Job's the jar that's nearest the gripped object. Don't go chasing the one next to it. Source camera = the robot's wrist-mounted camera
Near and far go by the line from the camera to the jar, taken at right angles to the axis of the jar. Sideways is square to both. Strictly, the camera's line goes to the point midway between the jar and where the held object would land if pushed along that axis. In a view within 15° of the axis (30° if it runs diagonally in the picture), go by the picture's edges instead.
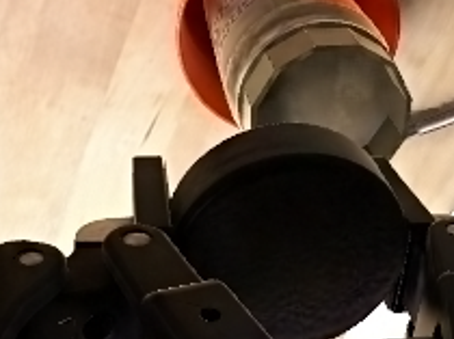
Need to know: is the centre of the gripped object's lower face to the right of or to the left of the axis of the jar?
left
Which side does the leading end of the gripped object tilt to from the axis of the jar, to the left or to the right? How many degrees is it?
left, 1.6 deg
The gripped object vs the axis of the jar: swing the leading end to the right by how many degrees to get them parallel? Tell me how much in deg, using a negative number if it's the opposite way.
1.6
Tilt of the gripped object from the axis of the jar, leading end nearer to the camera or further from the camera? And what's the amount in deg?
further, 3.8 deg
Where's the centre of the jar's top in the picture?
[332, 122]
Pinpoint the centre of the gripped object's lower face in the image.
[278, 224]
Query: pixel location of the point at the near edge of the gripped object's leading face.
[234, 131]
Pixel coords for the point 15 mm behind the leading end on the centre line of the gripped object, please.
[292, 266]
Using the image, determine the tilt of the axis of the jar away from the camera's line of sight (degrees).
32.9 deg
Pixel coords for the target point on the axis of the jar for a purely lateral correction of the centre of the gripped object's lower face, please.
[370, 194]
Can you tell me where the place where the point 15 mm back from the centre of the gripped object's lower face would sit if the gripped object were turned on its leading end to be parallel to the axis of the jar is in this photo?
[291, 270]
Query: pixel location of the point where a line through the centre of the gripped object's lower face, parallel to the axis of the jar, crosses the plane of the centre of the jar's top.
[254, 148]
